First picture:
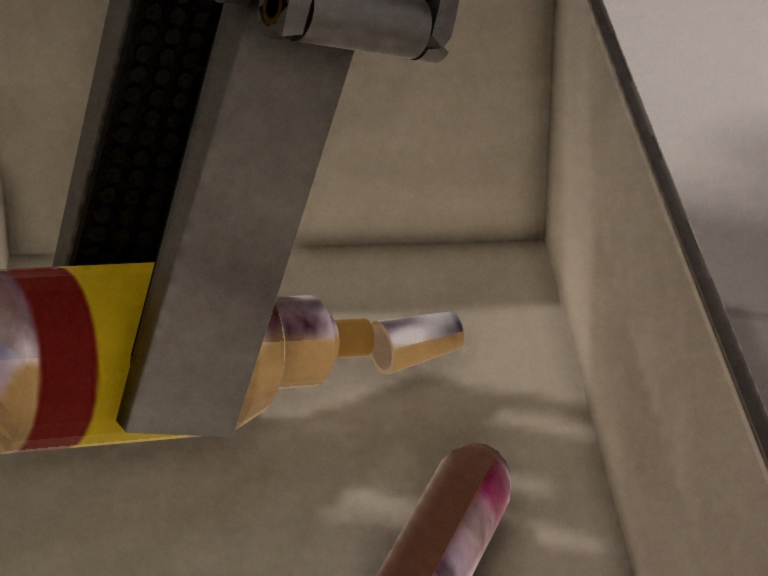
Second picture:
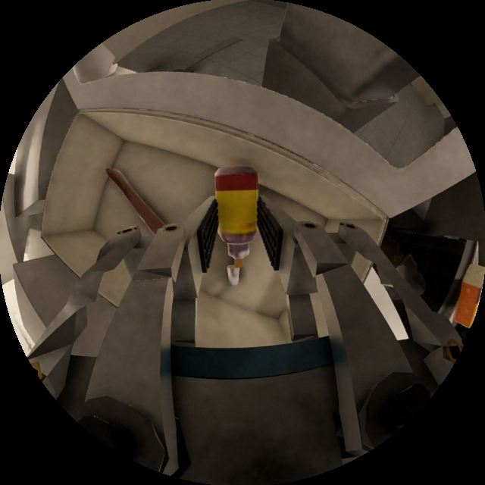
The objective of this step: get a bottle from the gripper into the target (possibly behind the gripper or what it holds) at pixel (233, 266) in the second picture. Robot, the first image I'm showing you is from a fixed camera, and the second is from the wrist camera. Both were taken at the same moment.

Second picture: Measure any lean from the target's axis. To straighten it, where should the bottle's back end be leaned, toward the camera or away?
It should be leaned away from the camera.

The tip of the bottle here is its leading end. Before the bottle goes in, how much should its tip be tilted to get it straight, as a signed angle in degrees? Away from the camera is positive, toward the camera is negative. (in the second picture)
-9.9°

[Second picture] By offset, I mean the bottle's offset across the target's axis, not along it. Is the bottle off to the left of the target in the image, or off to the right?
It's off to the right.

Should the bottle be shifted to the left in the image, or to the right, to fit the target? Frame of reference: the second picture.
It should be shifted to the left.
